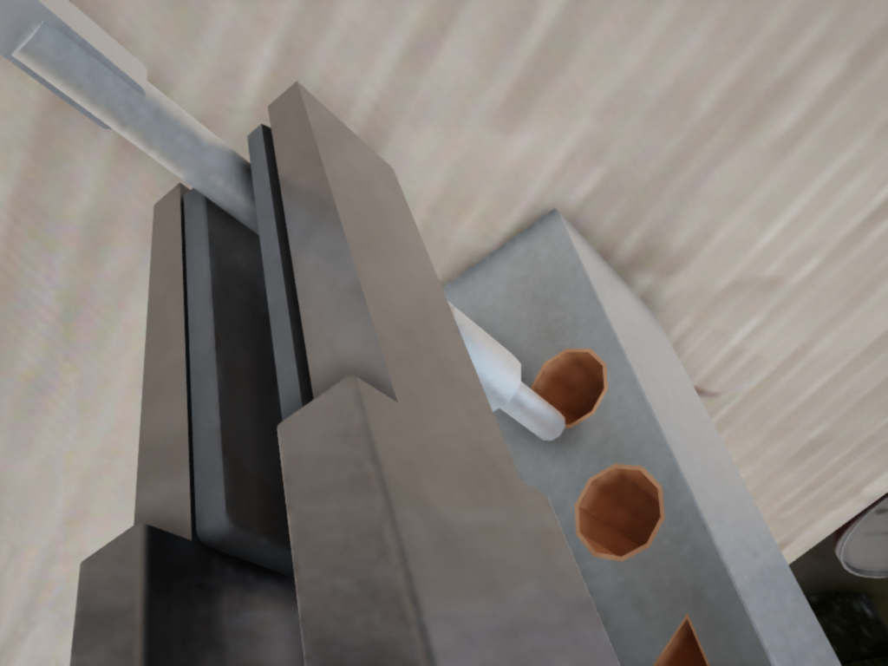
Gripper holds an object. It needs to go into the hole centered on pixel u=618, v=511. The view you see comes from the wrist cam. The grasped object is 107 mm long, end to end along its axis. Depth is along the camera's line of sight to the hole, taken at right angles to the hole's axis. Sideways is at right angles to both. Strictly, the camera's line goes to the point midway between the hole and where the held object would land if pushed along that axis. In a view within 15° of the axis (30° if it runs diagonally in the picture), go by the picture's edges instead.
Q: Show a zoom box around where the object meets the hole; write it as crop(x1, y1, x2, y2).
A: crop(400, 210, 790, 600)
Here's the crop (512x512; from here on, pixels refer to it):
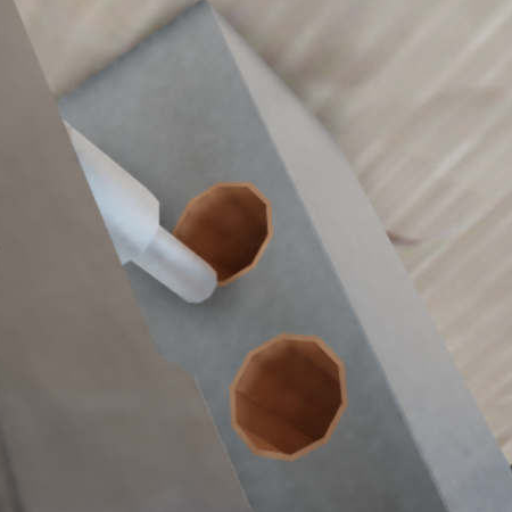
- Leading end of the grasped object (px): (198, 283)
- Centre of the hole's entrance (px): (286, 395)
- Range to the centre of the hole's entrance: 12.8 cm
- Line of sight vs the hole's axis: 33 deg
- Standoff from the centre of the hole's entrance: 6.8 mm

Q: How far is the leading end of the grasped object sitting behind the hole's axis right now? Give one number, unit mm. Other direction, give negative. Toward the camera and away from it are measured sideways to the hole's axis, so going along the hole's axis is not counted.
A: 12.9

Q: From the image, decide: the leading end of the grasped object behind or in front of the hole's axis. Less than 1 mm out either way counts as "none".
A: Behind

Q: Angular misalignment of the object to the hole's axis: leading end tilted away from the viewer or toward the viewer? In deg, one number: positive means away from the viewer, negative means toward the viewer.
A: 0
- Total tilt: 1 deg
